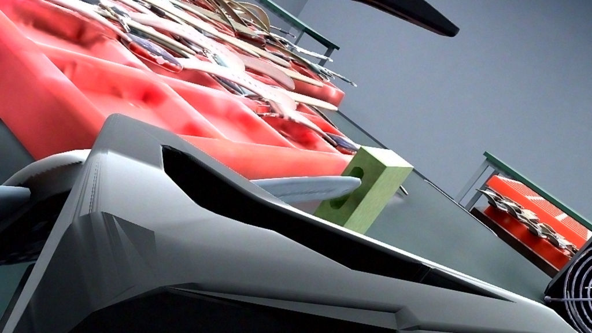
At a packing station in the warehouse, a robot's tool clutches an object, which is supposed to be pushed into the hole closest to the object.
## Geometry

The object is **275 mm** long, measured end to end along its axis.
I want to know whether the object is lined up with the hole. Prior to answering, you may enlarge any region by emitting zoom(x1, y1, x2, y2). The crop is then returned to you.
zoom(270, 130, 390, 250)
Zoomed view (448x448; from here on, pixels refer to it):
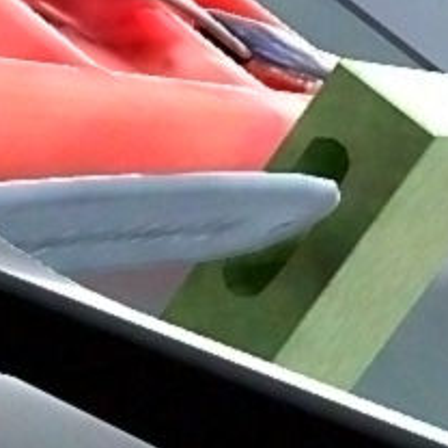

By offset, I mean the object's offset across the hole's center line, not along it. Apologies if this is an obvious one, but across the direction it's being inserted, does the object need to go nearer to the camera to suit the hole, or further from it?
further

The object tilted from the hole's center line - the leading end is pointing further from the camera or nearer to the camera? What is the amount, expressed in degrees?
0 degrees
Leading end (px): (304, 218)
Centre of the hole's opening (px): (286, 219)
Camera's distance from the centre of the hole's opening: 24.2 cm
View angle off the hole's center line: 21 degrees
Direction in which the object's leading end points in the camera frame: [0.45, 0.02, 0.89]
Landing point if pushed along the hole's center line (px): (310, 218)
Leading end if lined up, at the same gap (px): (280, 220)
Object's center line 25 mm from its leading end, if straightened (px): (229, 224)
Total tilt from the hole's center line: 1 degree
